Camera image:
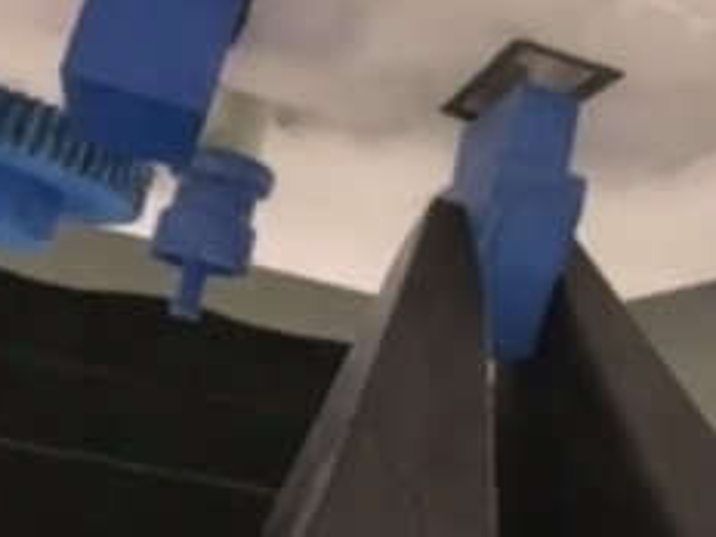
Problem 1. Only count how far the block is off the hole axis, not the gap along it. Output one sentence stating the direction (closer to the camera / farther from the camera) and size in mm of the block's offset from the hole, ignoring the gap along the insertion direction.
The block is 4 mm farther from the camera.
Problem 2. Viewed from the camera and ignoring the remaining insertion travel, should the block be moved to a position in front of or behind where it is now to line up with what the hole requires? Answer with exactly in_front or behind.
in_front
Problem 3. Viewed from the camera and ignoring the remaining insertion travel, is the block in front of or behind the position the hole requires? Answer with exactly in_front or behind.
behind
